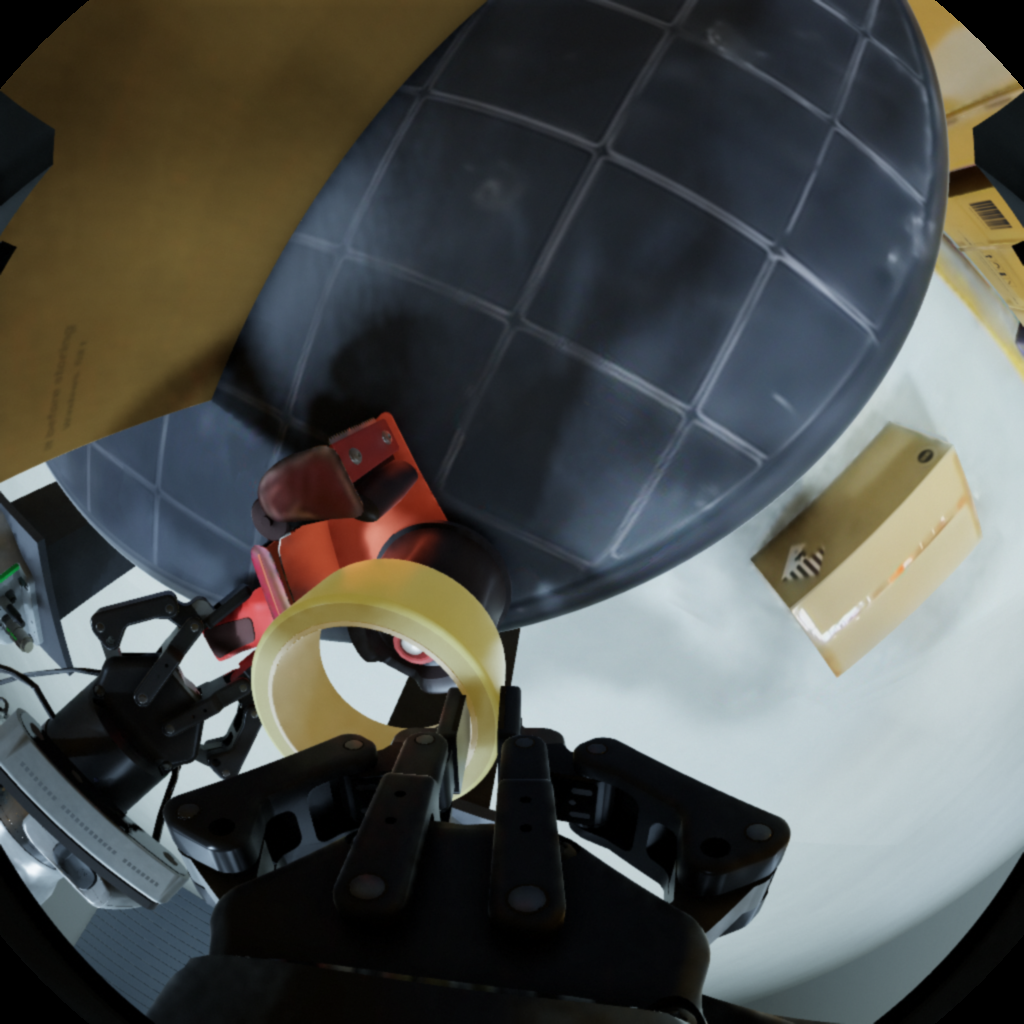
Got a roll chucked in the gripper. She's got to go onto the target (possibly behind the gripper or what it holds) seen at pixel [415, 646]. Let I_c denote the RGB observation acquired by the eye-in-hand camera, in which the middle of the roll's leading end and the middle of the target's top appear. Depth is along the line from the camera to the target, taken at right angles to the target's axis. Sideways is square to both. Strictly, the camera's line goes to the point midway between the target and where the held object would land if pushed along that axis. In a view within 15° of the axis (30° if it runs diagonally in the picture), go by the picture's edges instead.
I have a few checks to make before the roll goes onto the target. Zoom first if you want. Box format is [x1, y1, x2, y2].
[210, 470, 490, 750]
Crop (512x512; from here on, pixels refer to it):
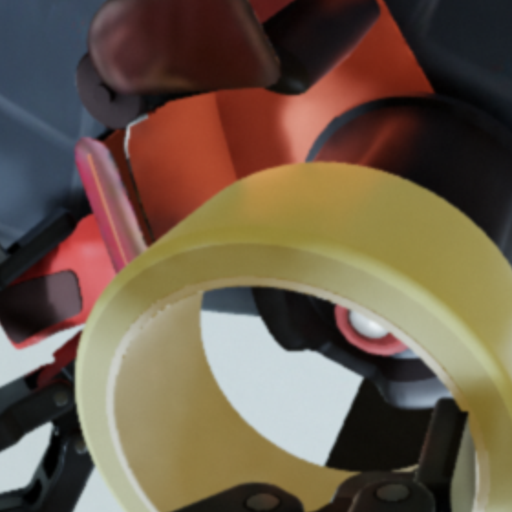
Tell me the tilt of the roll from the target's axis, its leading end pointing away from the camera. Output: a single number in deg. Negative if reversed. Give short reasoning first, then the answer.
If it were straight, the roll would be seen about 45° from end-on
It's seen about 32° from end-on
Its back end leans 45 - 32 = 13° toward the camera, so its leading end points away from the camera
Answer: 13
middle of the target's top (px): (375, 323)
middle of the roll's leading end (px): (342, 349)
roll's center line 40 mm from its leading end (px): (298, 436)
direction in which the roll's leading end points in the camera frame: [0.01, -0.16, 0.99]
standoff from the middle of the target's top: 11.6 mm
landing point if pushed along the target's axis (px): (356, 321)
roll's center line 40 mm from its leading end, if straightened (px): (285, 462)
